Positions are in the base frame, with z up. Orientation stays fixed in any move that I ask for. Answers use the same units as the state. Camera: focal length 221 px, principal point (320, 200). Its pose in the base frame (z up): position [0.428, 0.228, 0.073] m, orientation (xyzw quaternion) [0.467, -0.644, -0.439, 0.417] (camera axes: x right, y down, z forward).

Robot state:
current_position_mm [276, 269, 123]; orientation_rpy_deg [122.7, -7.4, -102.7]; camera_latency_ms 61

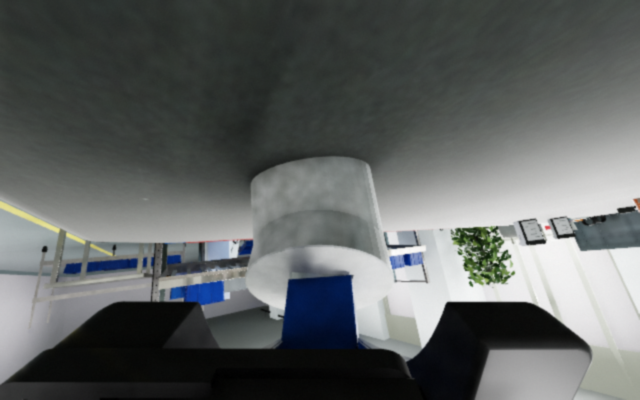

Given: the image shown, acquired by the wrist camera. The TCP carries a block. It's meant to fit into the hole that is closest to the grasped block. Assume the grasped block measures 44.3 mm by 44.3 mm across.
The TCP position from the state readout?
[276, 269, 123]
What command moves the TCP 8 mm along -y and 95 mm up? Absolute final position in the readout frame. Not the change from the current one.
[276, 261, 218]
